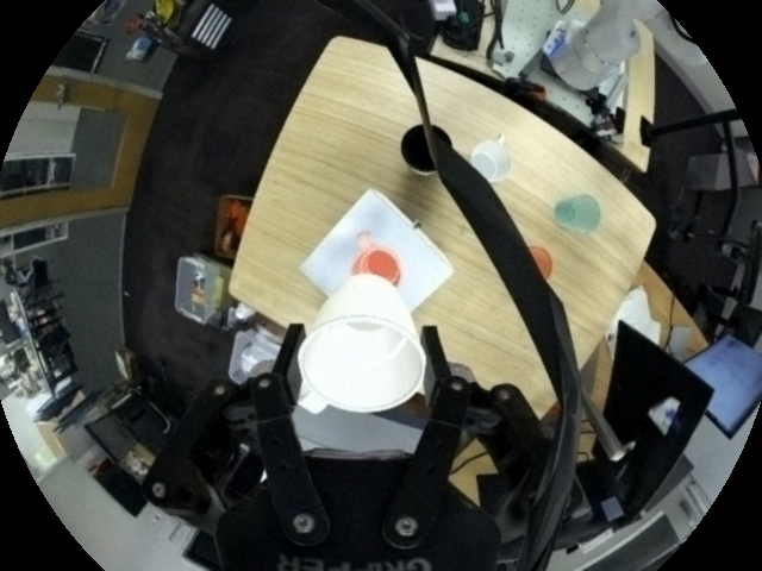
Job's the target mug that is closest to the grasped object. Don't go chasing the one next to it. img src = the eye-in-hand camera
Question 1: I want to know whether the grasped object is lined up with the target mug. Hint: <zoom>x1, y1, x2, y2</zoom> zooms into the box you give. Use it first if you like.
<zoom>250, 180, 470, 400</zoom>
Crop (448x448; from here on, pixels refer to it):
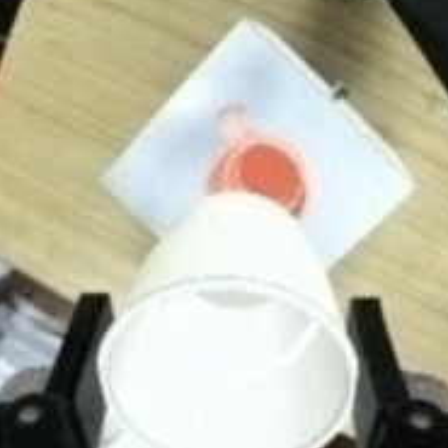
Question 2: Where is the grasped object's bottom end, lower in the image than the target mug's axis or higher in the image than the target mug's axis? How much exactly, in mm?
higher, 11.5 mm
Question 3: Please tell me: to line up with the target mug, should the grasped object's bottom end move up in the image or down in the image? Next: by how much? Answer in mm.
down, 11.5 mm
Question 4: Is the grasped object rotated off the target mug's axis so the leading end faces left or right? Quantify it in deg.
left, 7°
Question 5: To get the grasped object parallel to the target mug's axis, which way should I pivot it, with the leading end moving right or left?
right
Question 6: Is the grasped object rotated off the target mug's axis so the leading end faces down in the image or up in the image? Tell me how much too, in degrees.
up, 10°
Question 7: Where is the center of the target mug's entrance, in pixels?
(255, 191)
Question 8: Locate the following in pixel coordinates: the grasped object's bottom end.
(236, 254)
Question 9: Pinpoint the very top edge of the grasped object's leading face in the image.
(235, 189)
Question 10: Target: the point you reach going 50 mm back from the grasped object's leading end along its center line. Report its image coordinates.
(229, 349)
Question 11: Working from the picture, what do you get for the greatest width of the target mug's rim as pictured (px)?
98 px
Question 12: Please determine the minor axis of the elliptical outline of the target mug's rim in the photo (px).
93 px
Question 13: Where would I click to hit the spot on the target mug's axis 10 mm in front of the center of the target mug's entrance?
(253, 195)
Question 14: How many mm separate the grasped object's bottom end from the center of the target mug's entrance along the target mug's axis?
Unclear from this far: roughly 125 to 158 mm. A closer look would settle it.
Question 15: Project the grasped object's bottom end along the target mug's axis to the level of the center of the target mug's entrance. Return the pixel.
(279, 173)
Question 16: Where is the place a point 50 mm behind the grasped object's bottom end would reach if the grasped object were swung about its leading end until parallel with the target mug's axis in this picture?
(202, 319)
